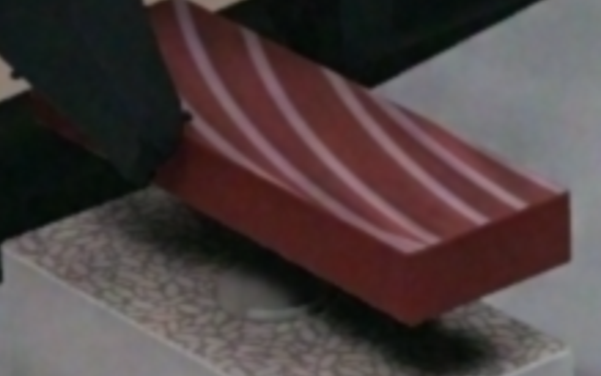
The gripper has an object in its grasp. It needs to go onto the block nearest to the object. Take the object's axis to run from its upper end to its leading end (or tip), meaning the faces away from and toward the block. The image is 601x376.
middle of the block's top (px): [275, 283]
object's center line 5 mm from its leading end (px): [290, 151]
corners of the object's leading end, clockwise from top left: [27, 119], [182, 60], [575, 261], [414, 331]
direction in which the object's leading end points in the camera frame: [0.06, 0.87, 0.49]
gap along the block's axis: 11.5 mm
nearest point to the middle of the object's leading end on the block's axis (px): [271, 198]
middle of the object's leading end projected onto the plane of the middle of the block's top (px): [296, 272]
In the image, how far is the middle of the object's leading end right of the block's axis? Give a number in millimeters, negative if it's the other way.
2.6
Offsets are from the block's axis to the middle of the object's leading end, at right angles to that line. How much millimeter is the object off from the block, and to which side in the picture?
2.6 mm to the right
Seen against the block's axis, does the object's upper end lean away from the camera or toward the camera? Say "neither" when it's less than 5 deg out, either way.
neither
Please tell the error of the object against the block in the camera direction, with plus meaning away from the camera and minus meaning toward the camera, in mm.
+2.6 mm
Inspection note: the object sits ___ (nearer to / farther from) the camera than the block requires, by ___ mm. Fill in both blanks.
Farther from, 2.6 mm
